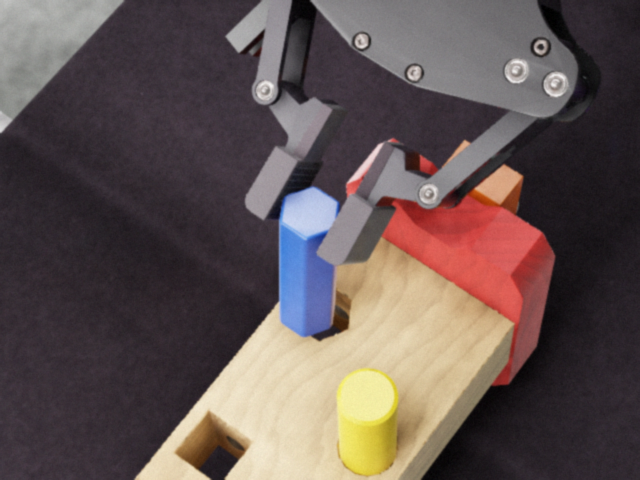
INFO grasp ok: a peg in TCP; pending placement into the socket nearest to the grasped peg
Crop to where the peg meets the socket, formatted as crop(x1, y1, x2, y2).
crop(210, 210, 440, 440)
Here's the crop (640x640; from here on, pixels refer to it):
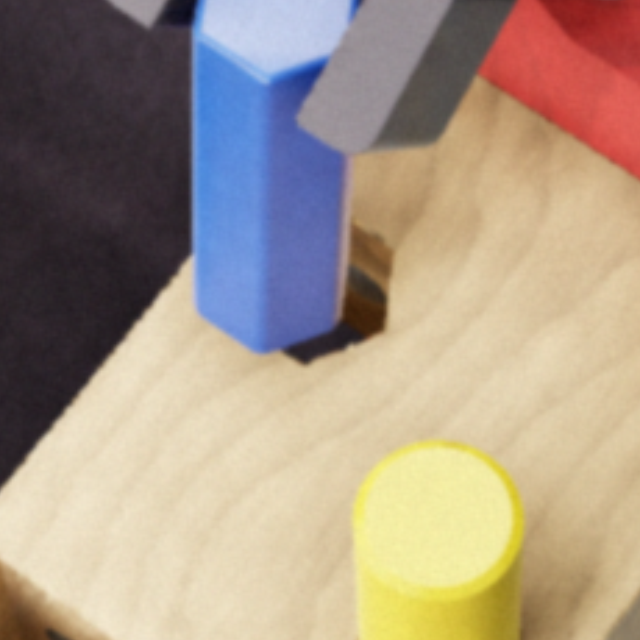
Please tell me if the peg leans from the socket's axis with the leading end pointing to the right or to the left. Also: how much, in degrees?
Left, 3°
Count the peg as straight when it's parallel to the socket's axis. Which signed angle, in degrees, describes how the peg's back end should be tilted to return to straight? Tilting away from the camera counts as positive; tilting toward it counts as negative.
-5°
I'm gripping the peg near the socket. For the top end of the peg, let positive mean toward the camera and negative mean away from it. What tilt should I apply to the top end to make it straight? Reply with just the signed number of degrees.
5
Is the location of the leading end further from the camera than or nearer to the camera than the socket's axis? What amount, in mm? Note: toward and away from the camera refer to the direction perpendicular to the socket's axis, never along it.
Nearer, 1.1 mm
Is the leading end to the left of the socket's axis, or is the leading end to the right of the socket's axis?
Left
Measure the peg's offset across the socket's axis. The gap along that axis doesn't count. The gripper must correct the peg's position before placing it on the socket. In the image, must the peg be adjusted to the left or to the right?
To the right
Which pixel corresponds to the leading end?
(270, 286)
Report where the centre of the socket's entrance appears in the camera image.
(312, 281)
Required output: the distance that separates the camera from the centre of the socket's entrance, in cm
50.7 cm
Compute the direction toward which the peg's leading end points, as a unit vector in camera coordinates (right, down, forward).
[-0.02, 0.52, 0.86]
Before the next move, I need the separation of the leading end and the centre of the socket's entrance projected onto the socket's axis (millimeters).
2.2 mm
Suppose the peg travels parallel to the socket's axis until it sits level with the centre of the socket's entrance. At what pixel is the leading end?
(271, 294)
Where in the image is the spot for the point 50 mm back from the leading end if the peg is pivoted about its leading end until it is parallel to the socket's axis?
(250, 74)
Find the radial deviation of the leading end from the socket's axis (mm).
4.4 mm
